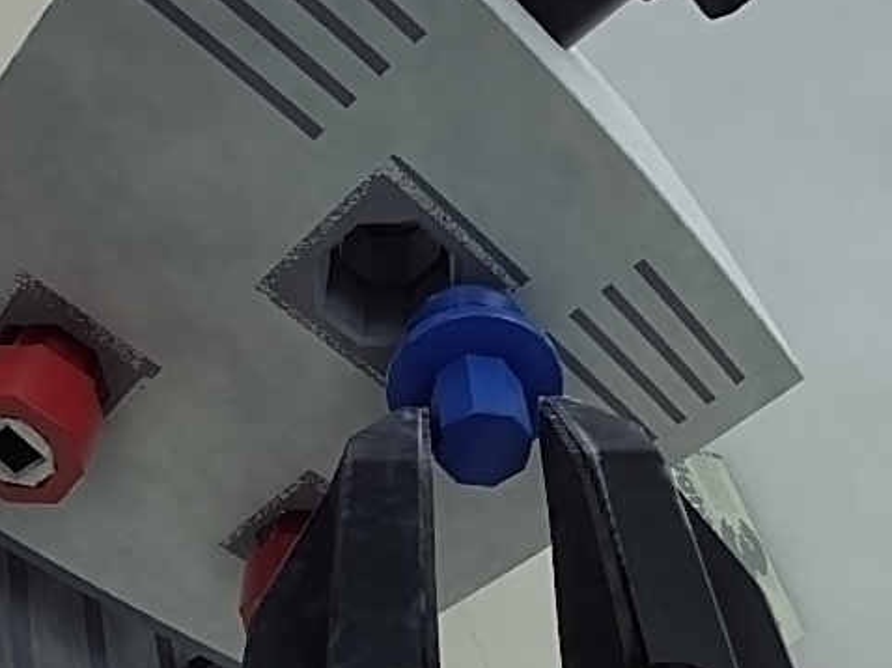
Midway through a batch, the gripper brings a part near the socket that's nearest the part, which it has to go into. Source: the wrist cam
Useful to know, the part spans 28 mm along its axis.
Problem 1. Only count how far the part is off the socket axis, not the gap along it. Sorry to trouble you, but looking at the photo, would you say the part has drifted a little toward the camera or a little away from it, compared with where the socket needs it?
away
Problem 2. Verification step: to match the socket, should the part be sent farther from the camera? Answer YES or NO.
NO
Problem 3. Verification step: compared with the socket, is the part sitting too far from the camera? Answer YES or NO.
YES
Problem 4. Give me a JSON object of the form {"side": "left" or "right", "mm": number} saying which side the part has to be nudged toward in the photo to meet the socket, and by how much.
{"side": "left", "mm": 11.0}
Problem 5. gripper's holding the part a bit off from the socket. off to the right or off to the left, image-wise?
to the right
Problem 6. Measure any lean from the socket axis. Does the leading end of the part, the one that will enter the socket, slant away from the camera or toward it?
away
